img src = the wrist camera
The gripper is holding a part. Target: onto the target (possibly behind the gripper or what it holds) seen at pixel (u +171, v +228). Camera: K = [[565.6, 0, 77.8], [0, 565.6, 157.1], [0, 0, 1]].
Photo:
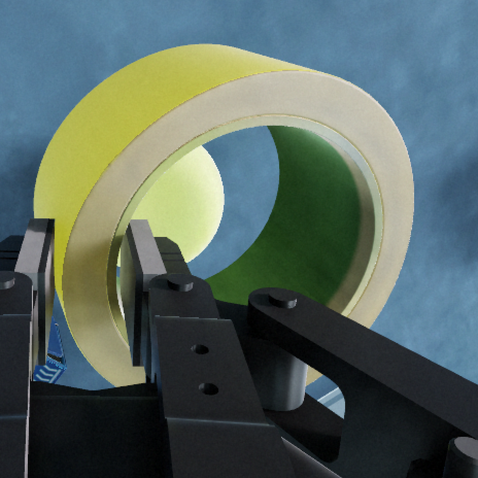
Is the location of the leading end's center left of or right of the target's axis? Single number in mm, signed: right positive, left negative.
-2.2

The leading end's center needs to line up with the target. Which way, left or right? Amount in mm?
2.2 mm right

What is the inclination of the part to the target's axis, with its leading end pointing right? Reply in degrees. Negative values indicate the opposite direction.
-3

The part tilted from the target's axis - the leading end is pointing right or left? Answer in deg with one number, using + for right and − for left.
-3

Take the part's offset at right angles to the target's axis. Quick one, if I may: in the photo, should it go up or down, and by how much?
Down, 21.3 mm

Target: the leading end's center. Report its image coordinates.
(181, 191)

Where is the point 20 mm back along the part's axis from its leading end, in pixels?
(205, 215)

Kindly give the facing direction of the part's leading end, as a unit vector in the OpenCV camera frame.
[-0.22, -0.31, 0.92]

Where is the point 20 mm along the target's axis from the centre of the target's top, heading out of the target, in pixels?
(189, 253)

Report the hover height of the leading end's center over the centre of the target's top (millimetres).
14.4

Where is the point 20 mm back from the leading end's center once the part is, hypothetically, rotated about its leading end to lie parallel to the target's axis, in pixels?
(202, 215)

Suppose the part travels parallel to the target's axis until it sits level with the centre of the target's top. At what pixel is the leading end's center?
(168, 177)
